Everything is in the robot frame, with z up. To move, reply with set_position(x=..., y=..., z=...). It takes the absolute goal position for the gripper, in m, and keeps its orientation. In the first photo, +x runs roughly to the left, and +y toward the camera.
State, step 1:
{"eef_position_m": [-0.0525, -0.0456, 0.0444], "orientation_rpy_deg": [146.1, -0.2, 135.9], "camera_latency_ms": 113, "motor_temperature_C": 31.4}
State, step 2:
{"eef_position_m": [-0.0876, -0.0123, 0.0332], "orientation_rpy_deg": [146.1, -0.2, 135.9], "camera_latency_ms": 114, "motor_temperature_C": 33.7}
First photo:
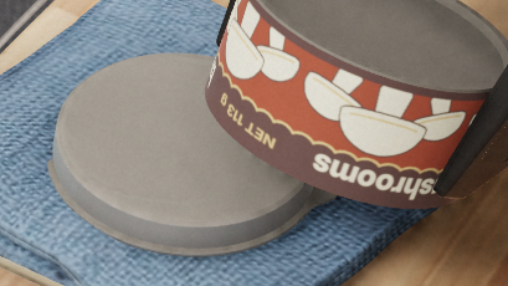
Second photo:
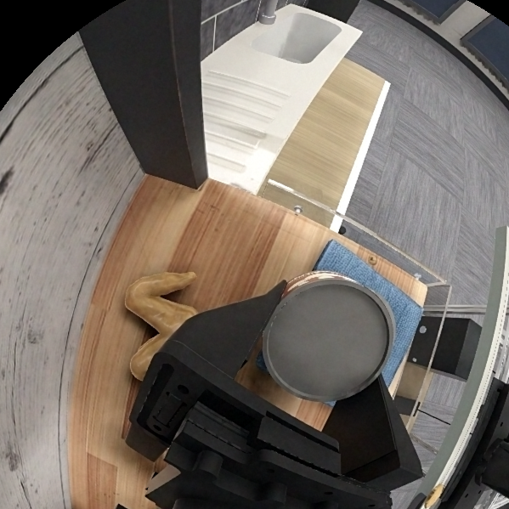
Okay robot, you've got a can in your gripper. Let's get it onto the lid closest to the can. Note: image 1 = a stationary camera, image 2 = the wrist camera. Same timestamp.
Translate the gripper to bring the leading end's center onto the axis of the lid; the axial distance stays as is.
set_position(x=-0.0537, y=-0.0228, z=0.0332)
